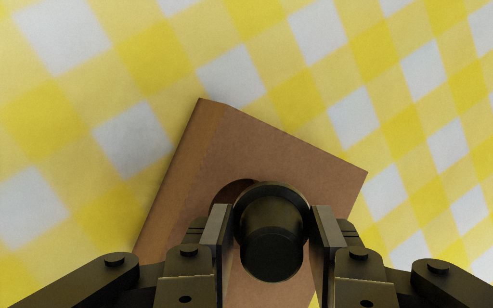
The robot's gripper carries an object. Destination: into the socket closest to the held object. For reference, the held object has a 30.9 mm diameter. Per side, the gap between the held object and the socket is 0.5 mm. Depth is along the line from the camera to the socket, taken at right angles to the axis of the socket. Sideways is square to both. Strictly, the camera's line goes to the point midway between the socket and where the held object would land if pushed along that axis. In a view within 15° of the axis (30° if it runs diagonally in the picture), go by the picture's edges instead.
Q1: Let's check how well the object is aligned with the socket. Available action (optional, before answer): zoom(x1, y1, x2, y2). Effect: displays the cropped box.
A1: zoom(190, 58, 440, 308)
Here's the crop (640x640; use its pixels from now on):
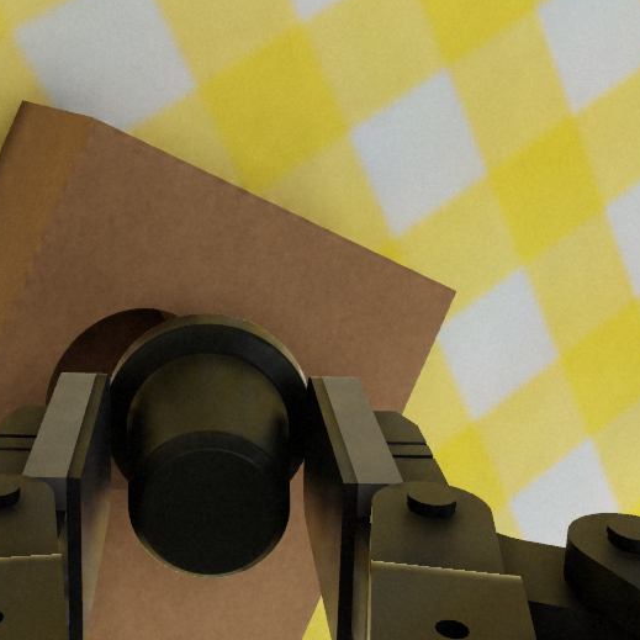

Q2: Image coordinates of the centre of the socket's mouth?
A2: x=135, y=400

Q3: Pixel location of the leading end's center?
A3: x=207, y=406

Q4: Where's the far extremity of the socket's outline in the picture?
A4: x=198, y=448

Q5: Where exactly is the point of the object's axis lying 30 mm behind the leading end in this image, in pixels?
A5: x=209, y=499

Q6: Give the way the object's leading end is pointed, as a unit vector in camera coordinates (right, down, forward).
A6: [0.05, -0.25, 0.97]

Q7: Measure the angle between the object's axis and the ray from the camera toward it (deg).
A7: 23°

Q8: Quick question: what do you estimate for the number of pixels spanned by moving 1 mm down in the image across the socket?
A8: 6.0

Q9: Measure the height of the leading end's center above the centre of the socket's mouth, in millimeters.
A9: 18.8 mm

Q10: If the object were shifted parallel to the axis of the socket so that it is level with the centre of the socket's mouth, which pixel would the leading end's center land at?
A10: x=158, y=370

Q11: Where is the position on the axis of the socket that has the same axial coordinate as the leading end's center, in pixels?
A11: x=183, y=439

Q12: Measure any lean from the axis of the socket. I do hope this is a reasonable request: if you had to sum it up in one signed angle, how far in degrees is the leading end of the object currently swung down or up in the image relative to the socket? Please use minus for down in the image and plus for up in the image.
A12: +19°

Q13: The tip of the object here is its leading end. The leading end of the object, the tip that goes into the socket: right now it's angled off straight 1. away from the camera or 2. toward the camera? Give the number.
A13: 1

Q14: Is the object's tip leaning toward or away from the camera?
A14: It's leaning away from the camera.
